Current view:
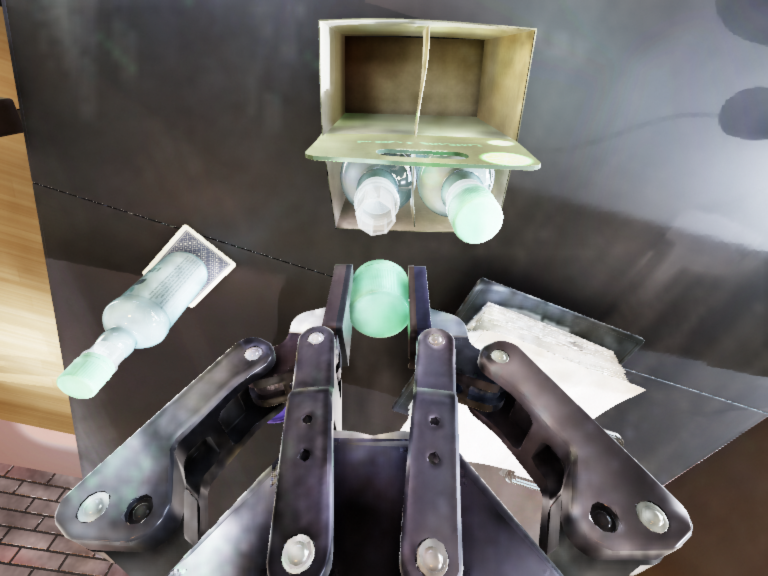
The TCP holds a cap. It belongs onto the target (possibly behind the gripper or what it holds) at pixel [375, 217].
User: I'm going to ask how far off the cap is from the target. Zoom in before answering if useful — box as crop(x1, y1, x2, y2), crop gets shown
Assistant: crop(270, 160, 470, 360)
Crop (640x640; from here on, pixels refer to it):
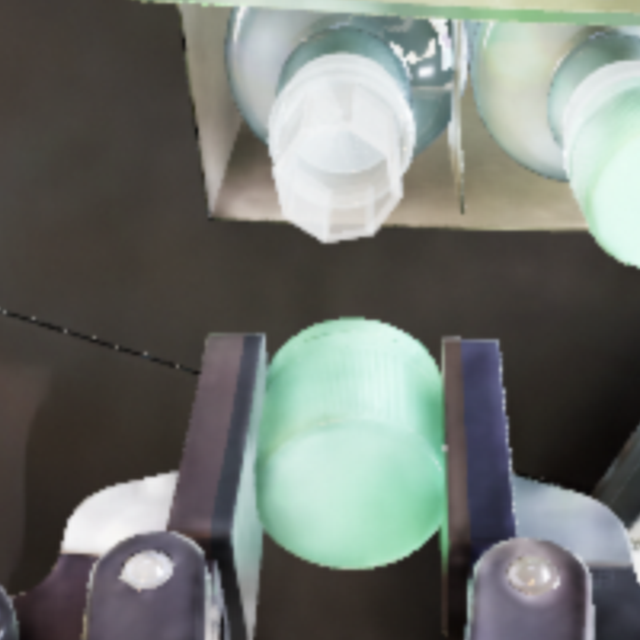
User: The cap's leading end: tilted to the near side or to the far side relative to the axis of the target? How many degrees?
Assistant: near side, 2 degrees
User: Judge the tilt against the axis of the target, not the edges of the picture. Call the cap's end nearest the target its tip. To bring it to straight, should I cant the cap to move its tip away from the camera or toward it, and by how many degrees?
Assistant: Tip away from the camera, 2°
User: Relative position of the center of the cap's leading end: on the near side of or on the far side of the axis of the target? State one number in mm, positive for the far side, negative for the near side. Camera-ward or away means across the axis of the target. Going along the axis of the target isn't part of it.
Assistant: 16.6
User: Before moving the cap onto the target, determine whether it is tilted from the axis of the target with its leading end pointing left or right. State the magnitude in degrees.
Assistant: 0 degrees
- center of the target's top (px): (337, 183)
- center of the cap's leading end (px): (353, 394)
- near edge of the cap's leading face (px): (357, 317)
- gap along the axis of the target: 35.2 mm
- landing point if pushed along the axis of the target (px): (356, 280)
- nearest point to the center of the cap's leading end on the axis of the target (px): (330, 285)
